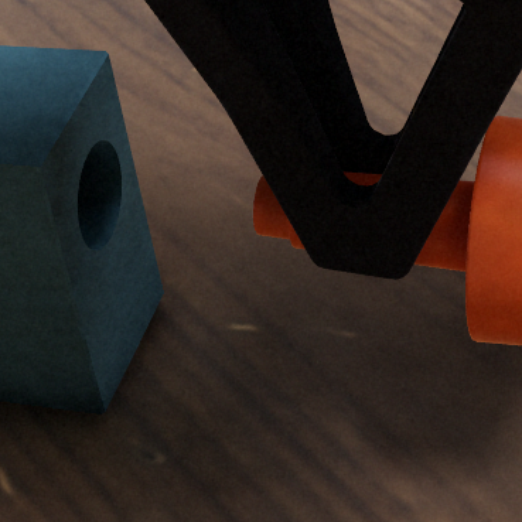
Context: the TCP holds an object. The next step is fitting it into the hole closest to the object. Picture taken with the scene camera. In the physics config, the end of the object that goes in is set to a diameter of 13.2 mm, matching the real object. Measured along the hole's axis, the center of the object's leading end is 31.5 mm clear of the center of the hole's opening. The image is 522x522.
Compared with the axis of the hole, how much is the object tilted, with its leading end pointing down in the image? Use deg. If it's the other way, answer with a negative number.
-1
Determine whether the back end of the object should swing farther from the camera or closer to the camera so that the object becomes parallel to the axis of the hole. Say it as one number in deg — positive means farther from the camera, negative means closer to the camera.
-4
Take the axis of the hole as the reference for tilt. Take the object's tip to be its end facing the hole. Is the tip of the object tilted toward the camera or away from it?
toward
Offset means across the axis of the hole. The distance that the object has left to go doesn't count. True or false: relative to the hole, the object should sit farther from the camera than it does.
True
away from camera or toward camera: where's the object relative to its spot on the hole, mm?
toward camera, 10.4 mm
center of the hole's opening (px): (100, 195)
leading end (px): (260, 204)
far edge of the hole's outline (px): (121, 197)
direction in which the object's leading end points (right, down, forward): [-0.94, -0.09, 0.34]
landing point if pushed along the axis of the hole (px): (75, 189)
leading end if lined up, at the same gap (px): (280, 210)
